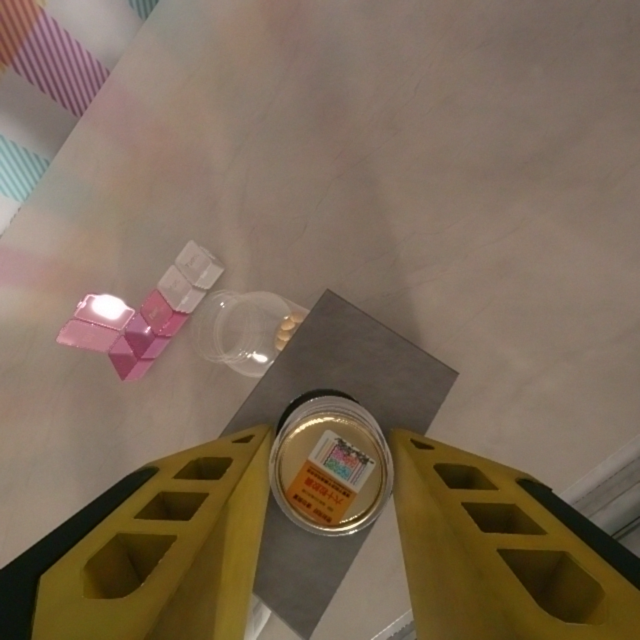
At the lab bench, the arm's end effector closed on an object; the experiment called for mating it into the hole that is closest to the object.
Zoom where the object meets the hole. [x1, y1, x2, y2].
[200, 360, 450, 610]
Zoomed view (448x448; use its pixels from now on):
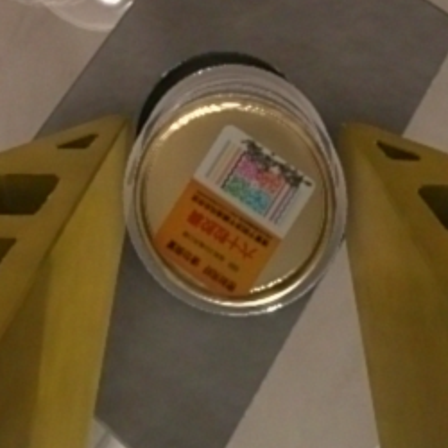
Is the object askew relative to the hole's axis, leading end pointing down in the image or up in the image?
up
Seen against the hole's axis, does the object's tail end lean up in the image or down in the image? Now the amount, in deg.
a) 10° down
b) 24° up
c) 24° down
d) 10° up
a
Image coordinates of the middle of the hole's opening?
[223, 152]
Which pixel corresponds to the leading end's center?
[235, 161]
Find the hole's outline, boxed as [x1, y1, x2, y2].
[127, 51, 321, 263]
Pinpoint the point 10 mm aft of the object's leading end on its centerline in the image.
[233, 186]
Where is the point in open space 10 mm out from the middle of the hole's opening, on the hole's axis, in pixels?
[223, 163]
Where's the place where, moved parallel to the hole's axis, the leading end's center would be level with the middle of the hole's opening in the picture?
[234, 153]
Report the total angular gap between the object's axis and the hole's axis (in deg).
11
